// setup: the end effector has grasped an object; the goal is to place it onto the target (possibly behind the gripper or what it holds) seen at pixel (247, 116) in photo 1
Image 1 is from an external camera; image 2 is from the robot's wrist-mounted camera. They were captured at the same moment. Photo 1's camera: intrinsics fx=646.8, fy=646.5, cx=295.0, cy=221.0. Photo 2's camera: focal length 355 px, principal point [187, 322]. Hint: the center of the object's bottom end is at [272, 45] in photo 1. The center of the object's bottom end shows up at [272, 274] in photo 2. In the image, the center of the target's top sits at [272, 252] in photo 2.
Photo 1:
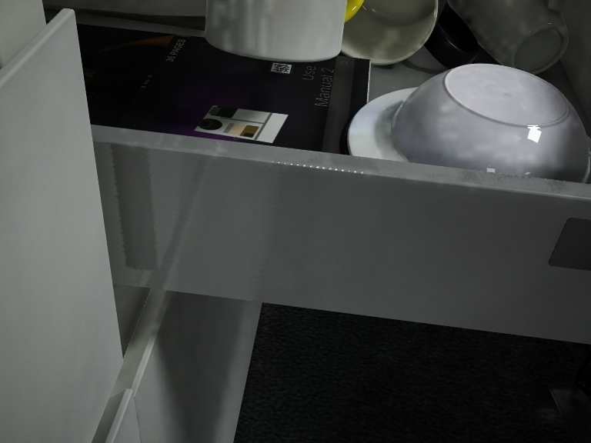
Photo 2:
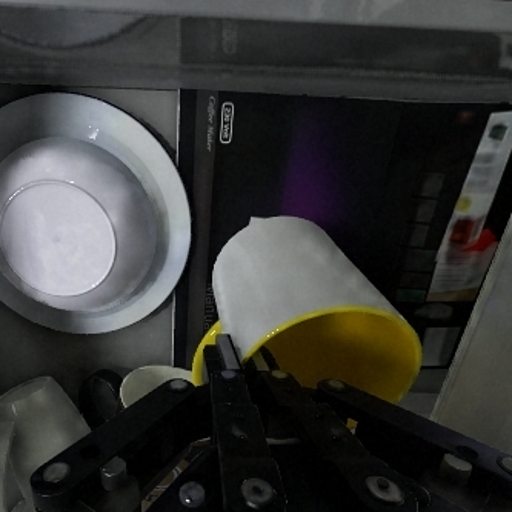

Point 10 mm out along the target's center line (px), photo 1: [248, 103]
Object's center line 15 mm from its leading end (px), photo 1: [275, 19]
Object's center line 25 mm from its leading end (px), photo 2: [282, 295]
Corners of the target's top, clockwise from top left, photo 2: [177, 87], [404, 100], [337, 367], [171, 368]
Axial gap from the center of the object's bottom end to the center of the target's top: 49 mm
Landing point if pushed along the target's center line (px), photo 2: [254, 255]
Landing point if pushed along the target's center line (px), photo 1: [269, 117]
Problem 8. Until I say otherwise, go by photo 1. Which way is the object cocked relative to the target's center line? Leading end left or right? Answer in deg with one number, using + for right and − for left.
-2
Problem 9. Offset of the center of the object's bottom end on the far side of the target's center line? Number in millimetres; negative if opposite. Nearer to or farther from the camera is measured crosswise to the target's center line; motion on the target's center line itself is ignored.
1
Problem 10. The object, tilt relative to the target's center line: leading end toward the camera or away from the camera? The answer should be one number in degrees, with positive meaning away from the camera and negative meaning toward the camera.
-12
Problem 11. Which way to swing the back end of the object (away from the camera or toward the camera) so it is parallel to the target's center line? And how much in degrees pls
12 degrees toward
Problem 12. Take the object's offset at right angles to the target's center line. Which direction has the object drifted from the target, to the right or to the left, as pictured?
It has drifted to the right.
